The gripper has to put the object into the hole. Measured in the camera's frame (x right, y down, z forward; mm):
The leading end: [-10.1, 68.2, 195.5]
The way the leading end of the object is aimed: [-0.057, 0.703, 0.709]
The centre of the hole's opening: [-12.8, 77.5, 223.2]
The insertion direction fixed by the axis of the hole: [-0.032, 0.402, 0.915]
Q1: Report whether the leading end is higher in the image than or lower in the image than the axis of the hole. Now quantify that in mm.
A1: 2.6 mm lower
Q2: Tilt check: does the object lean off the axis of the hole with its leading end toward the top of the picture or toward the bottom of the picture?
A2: Down
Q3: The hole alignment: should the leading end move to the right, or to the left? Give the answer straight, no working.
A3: Left
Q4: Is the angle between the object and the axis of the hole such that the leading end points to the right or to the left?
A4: Left
